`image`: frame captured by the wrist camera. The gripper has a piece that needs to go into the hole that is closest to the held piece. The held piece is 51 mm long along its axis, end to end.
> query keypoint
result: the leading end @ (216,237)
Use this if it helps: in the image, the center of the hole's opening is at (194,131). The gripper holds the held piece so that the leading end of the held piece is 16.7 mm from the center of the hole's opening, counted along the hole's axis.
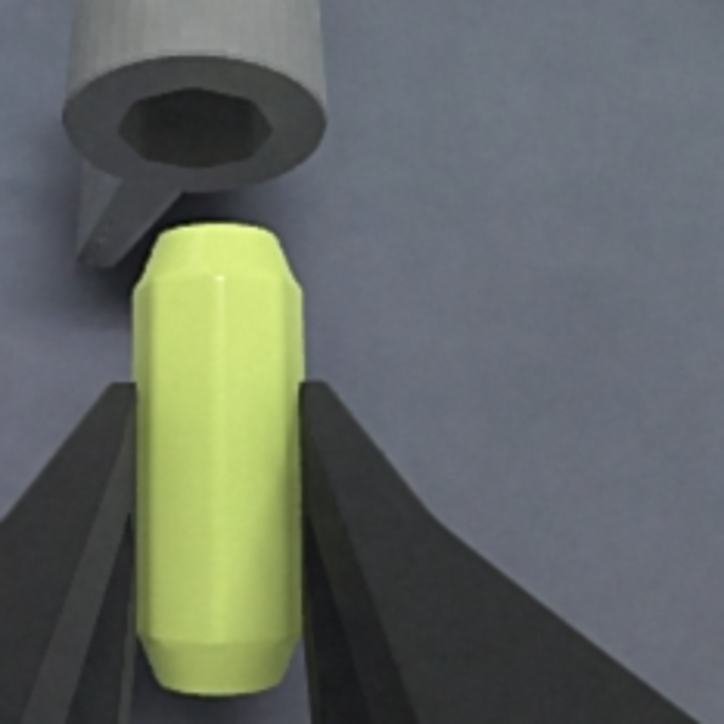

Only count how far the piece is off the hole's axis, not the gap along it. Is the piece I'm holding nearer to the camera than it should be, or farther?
It's nearer than it should be.
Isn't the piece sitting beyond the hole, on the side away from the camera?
No
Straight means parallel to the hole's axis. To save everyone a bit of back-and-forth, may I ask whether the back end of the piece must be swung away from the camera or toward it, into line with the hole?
Toward
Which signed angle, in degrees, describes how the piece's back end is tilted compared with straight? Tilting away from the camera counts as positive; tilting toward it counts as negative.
+12°
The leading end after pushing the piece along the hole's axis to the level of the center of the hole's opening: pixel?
(216,115)
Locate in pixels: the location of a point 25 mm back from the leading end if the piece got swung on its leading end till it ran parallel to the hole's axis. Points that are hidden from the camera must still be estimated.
(217,448)
